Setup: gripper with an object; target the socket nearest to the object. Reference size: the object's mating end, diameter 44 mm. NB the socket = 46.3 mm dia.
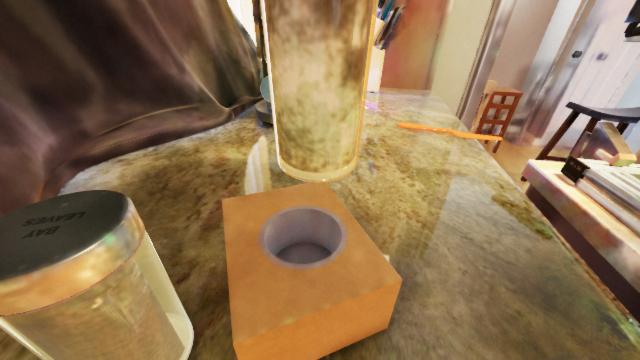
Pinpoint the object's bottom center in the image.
(317, 161)
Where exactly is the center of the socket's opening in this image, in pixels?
(303, 232)
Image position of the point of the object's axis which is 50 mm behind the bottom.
(318, 62)
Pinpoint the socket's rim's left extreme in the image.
(264, 232)
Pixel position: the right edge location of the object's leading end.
(355, 160)
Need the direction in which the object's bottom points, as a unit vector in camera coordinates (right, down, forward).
[-0.02, 0.81, 0.59]
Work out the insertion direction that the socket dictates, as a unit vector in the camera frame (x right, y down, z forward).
[-0.02, 0.85, 0.52]
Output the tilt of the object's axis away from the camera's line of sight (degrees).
58°
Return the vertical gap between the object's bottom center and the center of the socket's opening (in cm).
4.20 cm
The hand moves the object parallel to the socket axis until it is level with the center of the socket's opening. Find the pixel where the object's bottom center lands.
(316, 219)
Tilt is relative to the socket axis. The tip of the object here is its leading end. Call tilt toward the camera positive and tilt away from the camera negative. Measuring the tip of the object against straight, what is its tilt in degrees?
-5°
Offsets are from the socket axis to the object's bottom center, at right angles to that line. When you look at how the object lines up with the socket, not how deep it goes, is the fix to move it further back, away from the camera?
No
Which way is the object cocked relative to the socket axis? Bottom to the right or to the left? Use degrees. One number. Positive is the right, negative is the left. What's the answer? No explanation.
0
